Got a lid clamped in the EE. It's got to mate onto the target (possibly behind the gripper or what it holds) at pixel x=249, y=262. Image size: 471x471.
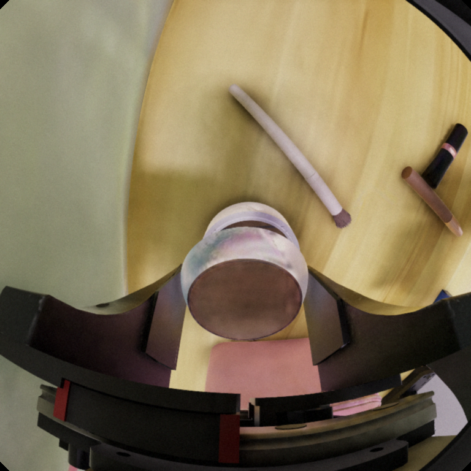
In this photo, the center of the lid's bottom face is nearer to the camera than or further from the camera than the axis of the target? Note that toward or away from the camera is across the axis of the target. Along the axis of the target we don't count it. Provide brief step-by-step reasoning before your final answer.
Leading end at (244, 285), target at (249, 262)
Gap along the axis ≈ 34.1 mm
Pushed straight on, it lands at (244, 256)
Its miss has a component of 6.0 px nearer to the camera
Scale that way ≈ 1.2 px/mm
Offset = 6.0 / 1.2 = 5.0 mm
Answer: Nearer
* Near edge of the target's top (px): (248, 217)
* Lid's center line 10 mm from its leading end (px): (244, 297)
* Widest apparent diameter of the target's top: 93 px
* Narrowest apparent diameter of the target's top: 80 px
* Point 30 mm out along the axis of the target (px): (251, 287)
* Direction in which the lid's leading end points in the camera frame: [0.02, -0.47, 0.88]
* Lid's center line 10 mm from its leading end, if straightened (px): (244, 296)
